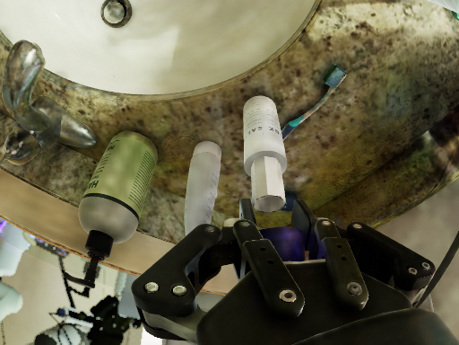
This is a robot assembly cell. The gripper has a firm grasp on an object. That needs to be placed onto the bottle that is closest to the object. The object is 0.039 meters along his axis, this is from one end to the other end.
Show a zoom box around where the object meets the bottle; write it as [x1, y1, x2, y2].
[220, 170, 320, 270]
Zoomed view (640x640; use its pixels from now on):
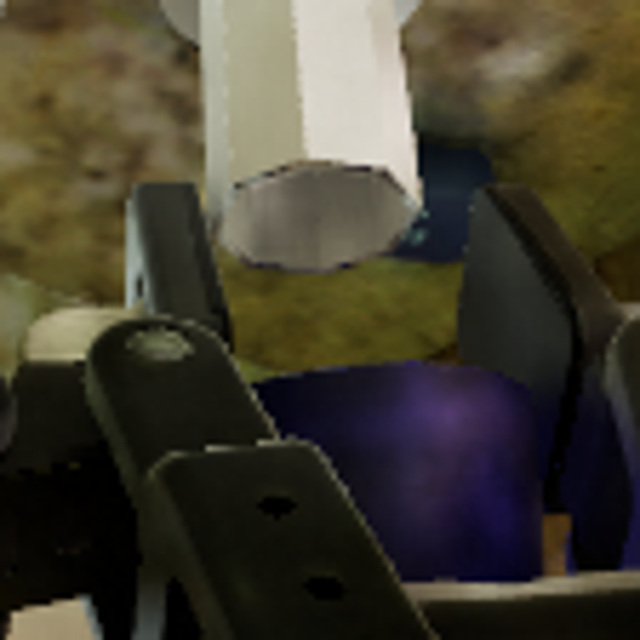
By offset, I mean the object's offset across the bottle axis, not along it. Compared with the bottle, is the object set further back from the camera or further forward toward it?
Further back
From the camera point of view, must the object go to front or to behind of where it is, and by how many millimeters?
To front, 2.2 mm
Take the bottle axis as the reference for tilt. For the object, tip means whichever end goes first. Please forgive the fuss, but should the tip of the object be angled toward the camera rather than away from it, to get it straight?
No
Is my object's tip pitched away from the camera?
No.
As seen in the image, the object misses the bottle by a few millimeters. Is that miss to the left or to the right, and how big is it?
To the right, 3.5 mm
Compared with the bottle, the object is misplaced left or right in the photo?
Right
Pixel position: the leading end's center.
[363, 414]
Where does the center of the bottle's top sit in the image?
[315, 220]
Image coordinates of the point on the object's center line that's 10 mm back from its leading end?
[368, 508]
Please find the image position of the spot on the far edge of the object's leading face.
[365, 456]
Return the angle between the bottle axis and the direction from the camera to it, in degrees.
56.7
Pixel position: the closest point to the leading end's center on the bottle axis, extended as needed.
[329, 408]
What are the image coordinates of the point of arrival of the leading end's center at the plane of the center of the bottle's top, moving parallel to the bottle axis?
[347, 227]
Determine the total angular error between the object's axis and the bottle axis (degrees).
9.8
